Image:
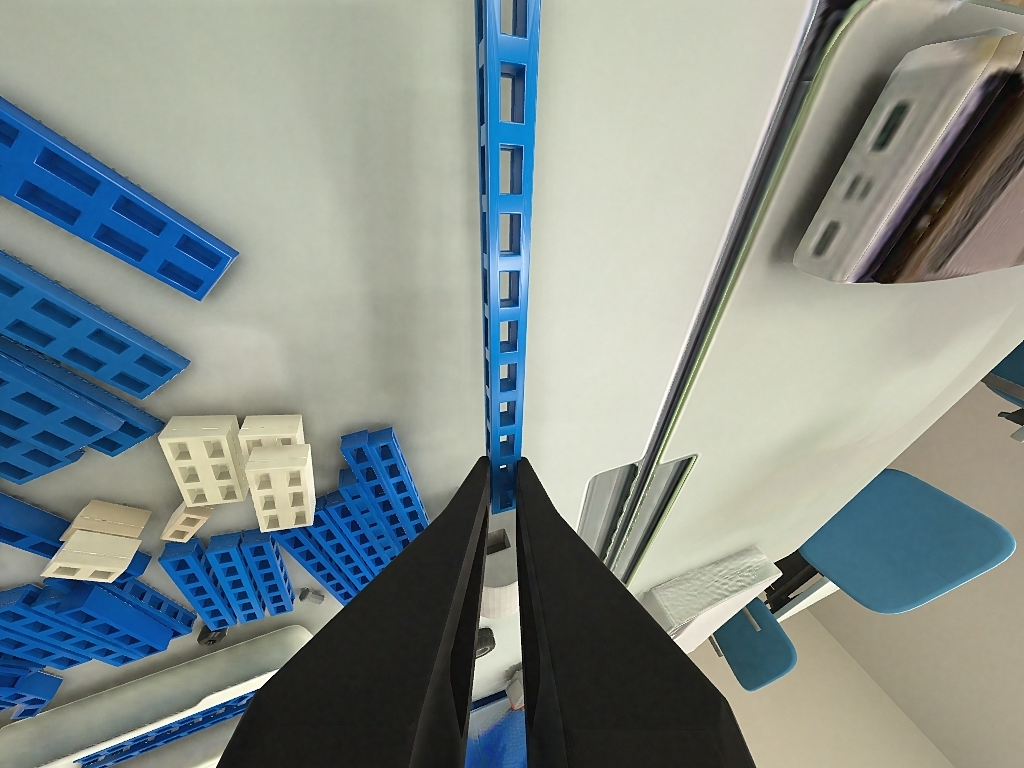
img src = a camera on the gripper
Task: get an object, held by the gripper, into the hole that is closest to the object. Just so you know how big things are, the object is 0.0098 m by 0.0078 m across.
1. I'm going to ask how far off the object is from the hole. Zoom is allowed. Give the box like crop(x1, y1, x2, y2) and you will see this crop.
crop(400, 410, 600, 610)
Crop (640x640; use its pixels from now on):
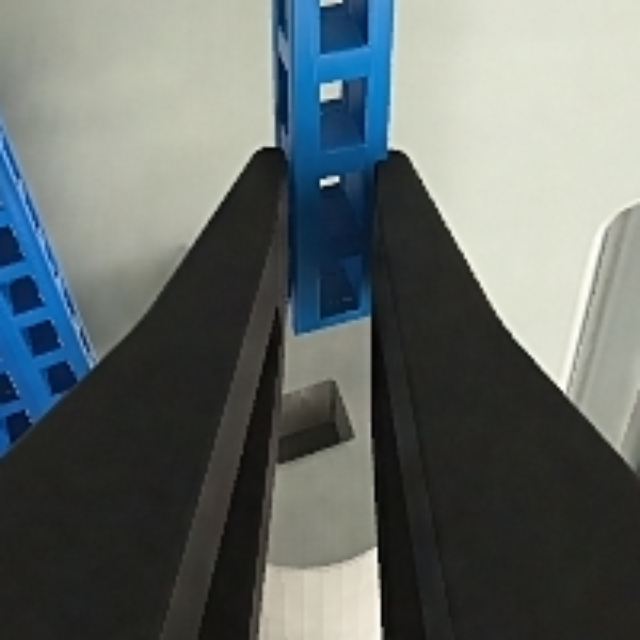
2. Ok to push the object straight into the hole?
Not yet. Tilt the object's back end 8 deg closer to the camera, pivoting on its leading end. Move the object 3 mm left and 8 mm farther from the camera. Then slide it straight in.
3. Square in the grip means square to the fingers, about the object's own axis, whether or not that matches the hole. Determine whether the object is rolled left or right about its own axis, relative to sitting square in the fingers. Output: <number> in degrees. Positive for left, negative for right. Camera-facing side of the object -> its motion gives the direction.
-19
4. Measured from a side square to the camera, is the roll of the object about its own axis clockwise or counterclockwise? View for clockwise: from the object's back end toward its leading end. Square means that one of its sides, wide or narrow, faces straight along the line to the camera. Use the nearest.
Counterclockwise
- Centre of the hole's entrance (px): (306, 420)
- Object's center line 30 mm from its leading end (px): (330, 83)
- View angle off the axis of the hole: 27 deg
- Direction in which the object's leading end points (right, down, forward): [-0.02, 0.87, 0.49]
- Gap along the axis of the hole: 41 mm
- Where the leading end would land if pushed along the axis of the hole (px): (328, 475)
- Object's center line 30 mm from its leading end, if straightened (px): (330, 112)
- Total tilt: 8 deg
